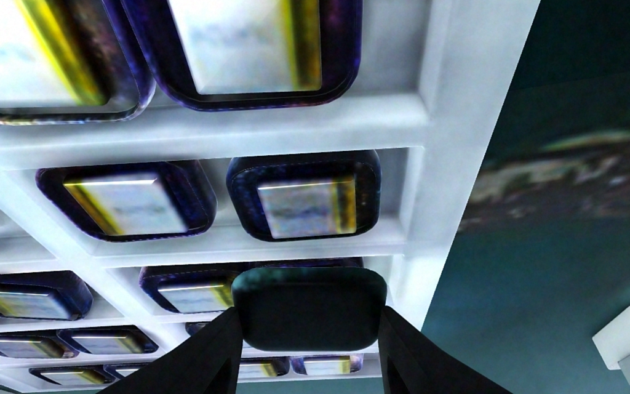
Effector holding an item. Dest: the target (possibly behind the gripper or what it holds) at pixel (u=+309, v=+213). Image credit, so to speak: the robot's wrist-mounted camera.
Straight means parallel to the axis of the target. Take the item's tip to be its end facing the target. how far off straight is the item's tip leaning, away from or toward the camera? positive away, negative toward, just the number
+13°
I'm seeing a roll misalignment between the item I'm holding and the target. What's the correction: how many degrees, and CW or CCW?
6° CCW
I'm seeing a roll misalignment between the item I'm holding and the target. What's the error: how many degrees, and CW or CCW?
6° CW
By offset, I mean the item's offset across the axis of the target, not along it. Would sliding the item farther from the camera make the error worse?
Yes
